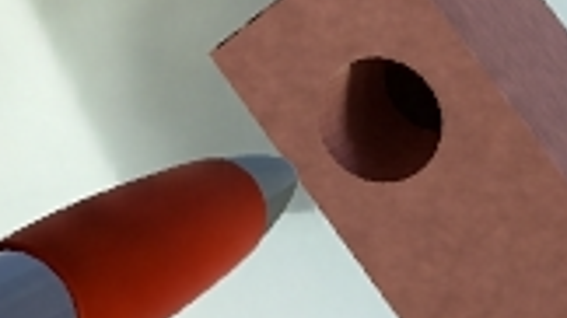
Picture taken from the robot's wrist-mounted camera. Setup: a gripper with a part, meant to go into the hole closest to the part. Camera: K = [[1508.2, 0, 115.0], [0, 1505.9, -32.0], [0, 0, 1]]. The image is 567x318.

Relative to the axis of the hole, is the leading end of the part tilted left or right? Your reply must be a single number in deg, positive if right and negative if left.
0
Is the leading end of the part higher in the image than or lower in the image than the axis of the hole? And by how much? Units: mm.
1.3 mm lower
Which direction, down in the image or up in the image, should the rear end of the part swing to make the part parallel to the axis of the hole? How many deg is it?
3° down
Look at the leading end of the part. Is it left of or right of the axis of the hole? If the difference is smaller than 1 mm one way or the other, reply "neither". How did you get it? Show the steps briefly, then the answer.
Leading end at (279, 176), hole at (378, 120)
Gap along the axis ≈ 24.5 mm
Pushed straight in, it lands at (349, 128)
Its miss has a component of 29.0 px left
Scale that way ≈ 8.33 px/mm
Offset = 29.0 / 8.33 = 3.5 mm
Answer: Left
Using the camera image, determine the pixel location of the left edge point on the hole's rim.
(317, 114)
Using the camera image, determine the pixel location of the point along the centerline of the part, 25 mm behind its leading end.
(184, 228)
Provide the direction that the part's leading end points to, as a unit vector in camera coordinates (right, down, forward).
[0.43, -0.06, 0.90]
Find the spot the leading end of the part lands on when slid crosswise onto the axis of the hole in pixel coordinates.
(312, 168)
